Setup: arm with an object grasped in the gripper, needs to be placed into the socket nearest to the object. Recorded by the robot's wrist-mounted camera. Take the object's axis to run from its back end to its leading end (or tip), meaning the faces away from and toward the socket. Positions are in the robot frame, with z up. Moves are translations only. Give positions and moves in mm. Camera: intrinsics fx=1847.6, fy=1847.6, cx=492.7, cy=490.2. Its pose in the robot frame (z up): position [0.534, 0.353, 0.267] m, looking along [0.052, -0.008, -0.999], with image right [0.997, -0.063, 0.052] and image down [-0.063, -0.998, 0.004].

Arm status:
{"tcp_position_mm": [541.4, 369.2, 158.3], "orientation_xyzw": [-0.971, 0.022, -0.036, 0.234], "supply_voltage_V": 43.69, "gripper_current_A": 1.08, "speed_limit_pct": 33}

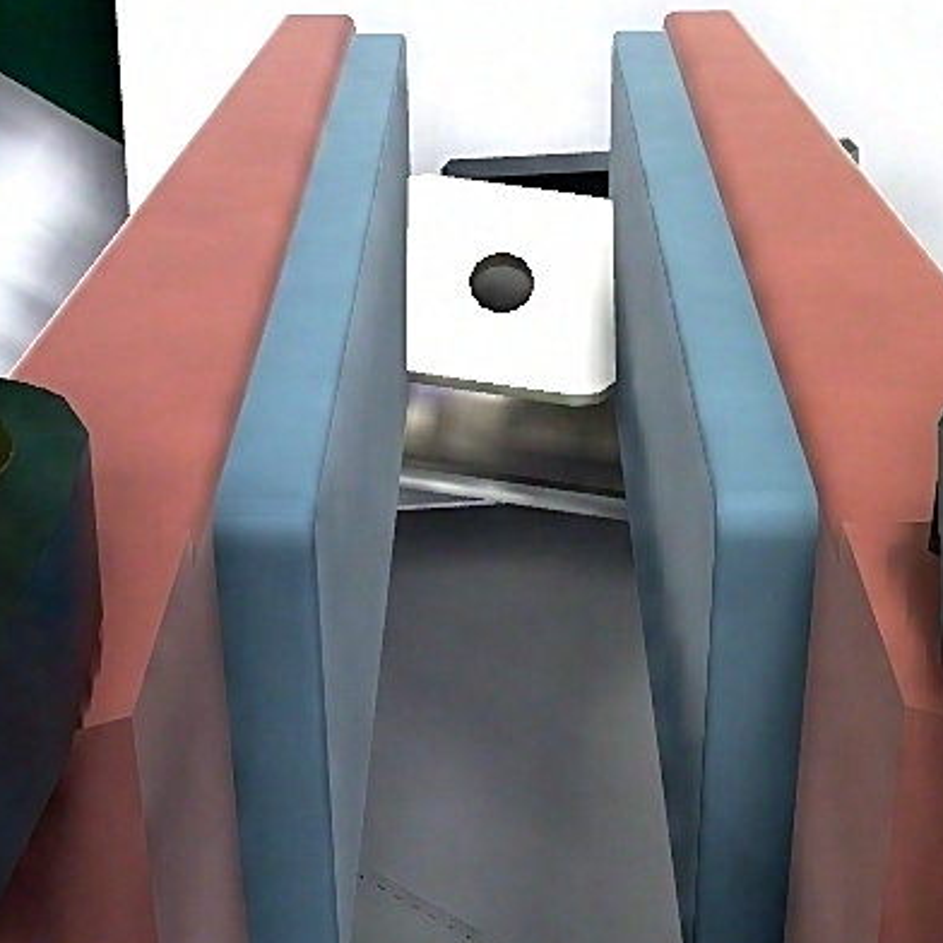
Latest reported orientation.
[-0.971, 0.022, -0.036, 0.234]
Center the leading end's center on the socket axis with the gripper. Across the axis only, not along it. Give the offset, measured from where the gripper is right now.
[12.7, 6.9, 0.0]
